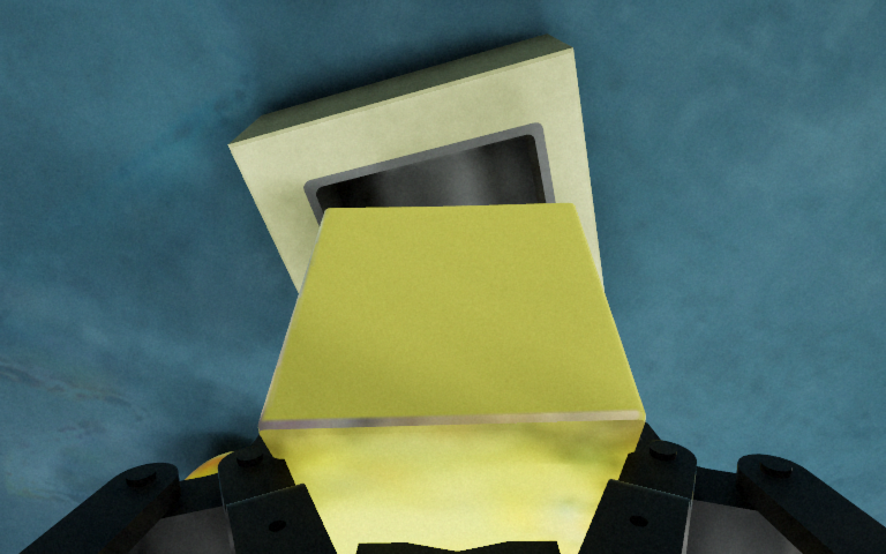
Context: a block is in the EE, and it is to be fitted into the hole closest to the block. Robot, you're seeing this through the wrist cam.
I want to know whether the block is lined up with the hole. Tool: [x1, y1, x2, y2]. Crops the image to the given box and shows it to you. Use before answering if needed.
[220, 14, 760, 554]
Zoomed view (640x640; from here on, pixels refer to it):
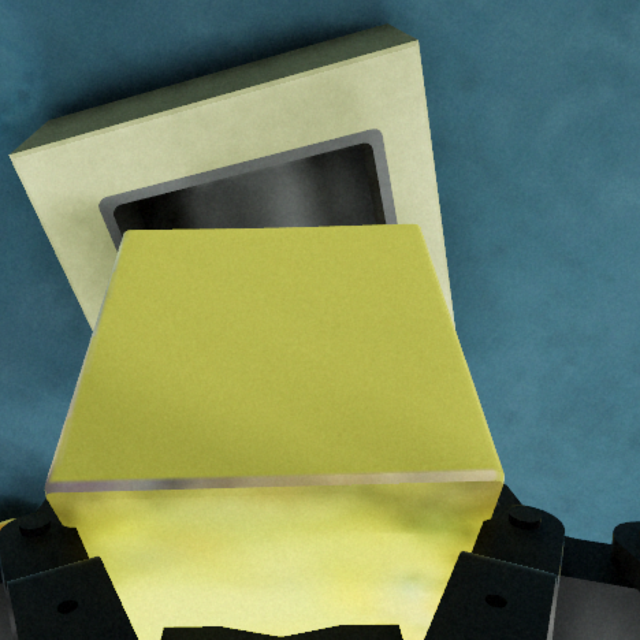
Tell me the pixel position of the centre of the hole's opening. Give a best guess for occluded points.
(271, 287)
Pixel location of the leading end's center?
(273, 328)
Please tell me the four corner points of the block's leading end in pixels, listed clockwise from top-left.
(122, 227), (419, 218), (389, 406), (163, 411)
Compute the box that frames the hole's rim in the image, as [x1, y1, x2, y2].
[110, 138, 409, 406]
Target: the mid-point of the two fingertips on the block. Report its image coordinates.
(277, 474)
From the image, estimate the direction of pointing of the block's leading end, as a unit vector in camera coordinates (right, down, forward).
[0.00, -0.67, 0.74]
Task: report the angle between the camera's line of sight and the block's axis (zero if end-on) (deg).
43.7
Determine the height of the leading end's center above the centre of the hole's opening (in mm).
18
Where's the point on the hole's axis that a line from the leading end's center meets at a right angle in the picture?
(273, 318)
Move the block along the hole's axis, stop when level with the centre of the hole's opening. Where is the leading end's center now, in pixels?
(271, 296)
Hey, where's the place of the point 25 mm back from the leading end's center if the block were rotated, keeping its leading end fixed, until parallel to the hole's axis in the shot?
(277, 383)
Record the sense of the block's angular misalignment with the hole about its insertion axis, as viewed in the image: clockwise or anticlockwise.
clockwise
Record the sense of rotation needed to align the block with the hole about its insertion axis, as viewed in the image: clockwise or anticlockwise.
anticlockwise
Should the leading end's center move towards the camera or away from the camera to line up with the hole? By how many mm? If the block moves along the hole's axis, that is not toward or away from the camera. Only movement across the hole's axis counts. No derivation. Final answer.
3 mm towards
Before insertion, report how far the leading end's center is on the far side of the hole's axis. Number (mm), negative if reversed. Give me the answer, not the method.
+3
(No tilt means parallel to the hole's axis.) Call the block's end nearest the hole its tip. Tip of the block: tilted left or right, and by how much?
Right by 2.0°
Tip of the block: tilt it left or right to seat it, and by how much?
Left by 2.0°
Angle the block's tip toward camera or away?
away
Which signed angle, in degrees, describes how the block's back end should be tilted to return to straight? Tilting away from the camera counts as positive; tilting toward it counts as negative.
-11.9°
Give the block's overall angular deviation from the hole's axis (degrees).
12.0
